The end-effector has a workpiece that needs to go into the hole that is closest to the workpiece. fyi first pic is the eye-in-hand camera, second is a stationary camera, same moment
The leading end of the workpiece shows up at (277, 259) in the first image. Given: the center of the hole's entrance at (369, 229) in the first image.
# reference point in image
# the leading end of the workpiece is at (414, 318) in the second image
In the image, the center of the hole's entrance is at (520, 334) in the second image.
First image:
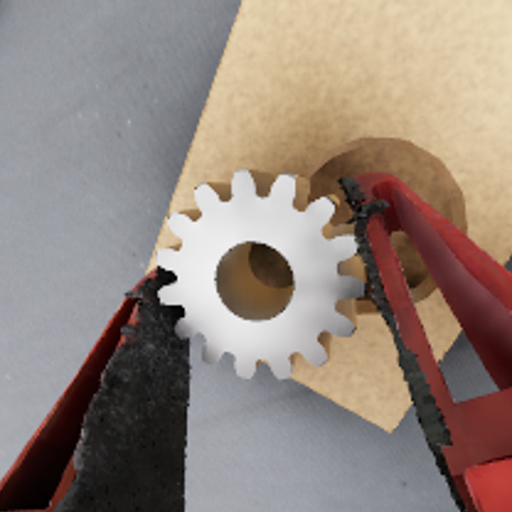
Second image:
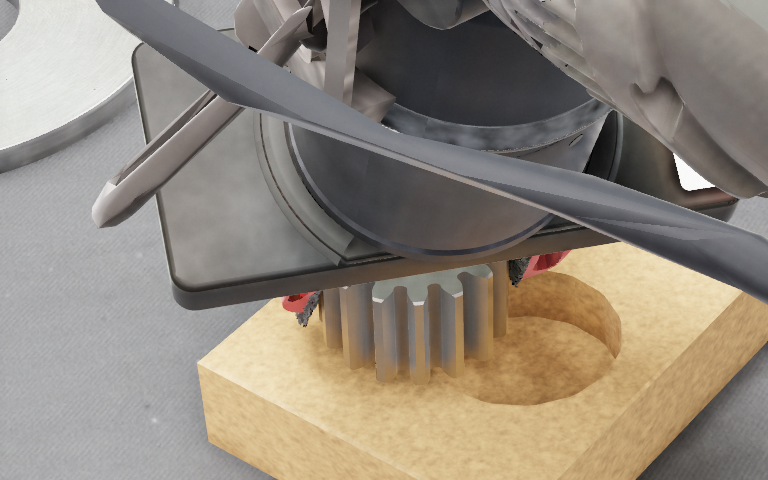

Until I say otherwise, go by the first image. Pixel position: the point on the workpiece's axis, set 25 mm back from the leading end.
(253, 282)
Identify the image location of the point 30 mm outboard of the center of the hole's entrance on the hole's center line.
(371, 240)
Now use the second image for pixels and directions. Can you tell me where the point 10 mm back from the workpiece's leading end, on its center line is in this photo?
(413, 286)
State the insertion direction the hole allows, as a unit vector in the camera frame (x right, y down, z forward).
[0.06, 0.76, 0.65]
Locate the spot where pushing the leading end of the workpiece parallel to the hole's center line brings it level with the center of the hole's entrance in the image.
(416, 344)
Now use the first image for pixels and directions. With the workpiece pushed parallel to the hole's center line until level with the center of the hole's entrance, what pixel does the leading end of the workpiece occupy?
(284, 255)
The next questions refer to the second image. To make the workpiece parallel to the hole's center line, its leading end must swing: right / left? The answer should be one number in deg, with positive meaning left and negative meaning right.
-1
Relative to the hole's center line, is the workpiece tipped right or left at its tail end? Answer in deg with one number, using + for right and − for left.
1
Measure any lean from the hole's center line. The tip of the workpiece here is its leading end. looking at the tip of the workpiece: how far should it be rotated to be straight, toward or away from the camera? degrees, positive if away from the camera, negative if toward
-2°
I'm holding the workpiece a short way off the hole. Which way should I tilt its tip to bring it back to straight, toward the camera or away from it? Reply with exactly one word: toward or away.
toward
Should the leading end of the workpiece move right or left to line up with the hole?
right
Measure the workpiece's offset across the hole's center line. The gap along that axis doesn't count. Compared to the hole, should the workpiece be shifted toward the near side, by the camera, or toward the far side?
Toward the far side, 1.6 mm.
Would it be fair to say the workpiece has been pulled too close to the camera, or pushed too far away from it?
pulled
